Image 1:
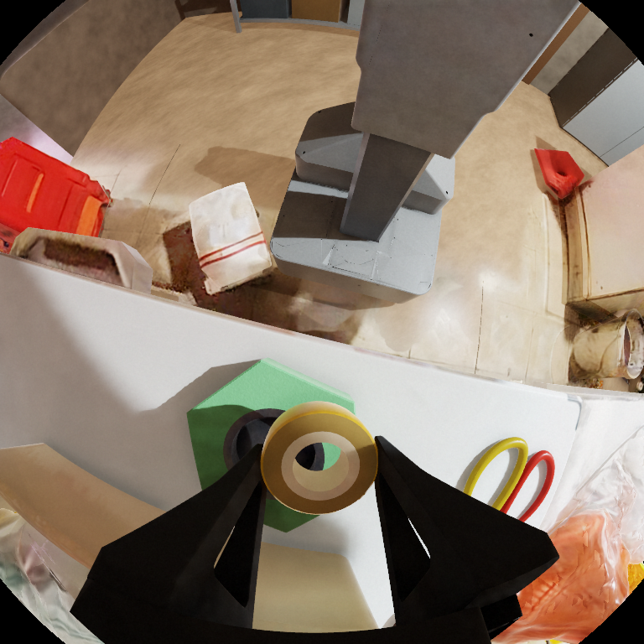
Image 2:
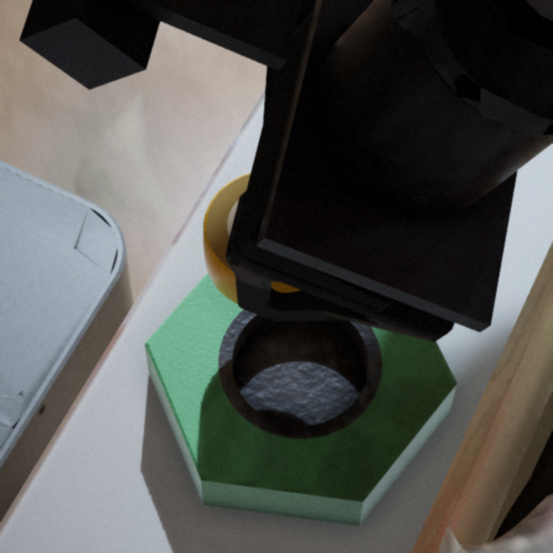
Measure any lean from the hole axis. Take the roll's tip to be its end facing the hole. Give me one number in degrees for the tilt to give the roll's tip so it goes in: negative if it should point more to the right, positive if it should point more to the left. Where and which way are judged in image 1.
-3°
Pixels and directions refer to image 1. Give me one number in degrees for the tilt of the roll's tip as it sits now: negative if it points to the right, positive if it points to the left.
+3°
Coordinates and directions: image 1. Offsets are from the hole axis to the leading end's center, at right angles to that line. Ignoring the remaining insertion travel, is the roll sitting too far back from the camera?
No.
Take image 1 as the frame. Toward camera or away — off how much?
18.8 mm toward the camera.
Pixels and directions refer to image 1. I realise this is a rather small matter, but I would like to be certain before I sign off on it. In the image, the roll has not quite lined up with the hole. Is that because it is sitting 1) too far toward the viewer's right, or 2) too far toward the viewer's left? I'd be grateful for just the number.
1
